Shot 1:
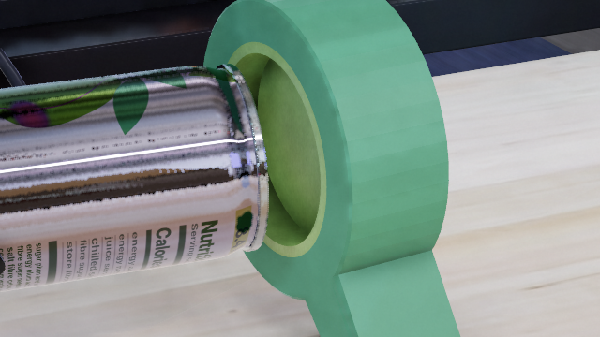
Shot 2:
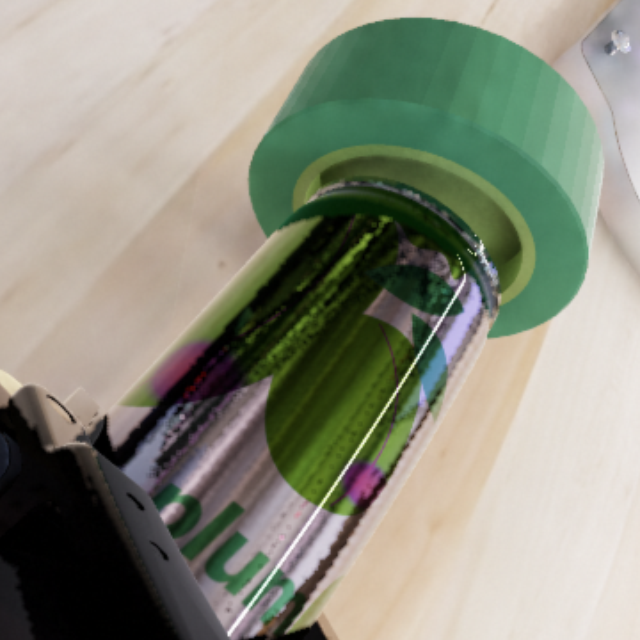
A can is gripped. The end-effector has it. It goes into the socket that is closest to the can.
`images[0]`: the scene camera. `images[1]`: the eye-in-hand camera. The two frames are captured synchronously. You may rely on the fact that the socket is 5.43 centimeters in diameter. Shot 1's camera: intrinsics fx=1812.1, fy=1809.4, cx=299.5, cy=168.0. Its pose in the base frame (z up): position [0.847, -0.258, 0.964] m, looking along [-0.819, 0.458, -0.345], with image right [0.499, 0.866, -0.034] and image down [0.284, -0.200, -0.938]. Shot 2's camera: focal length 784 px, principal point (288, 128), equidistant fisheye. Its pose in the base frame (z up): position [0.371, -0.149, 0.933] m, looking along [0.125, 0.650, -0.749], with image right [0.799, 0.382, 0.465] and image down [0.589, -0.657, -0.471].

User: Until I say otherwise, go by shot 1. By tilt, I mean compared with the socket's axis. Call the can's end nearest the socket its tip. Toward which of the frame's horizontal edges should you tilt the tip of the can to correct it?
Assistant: Toward the top edge

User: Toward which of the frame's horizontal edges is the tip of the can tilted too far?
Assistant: Toward the bottom edge

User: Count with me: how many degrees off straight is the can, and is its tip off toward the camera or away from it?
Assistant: 11.0 degrees, toward the camera.

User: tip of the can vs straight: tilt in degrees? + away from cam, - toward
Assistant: -11.0°

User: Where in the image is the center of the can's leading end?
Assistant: (242, 157)

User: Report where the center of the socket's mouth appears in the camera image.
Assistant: (270, 150)

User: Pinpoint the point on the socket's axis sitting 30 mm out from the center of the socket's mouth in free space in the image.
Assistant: (172, 172)

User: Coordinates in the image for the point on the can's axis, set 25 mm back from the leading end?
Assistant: (153, 169)

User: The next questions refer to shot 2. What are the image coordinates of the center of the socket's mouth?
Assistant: (410, 239)

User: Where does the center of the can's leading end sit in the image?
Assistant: (397, 266)

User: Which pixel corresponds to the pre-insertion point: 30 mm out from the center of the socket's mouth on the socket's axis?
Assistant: (369, 342)

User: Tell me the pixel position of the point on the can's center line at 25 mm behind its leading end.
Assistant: (344, 340)

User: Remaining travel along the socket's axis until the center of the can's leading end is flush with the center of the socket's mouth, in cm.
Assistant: 0.87 cm

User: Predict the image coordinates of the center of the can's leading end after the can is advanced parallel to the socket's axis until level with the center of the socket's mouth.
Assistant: (408, 238)

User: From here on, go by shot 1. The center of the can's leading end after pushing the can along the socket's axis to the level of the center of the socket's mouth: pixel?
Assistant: (269, 150)

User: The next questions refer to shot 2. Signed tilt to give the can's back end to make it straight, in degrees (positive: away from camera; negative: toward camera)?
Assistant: +5.2°

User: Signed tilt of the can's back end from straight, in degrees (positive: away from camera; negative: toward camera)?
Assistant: -5.2°
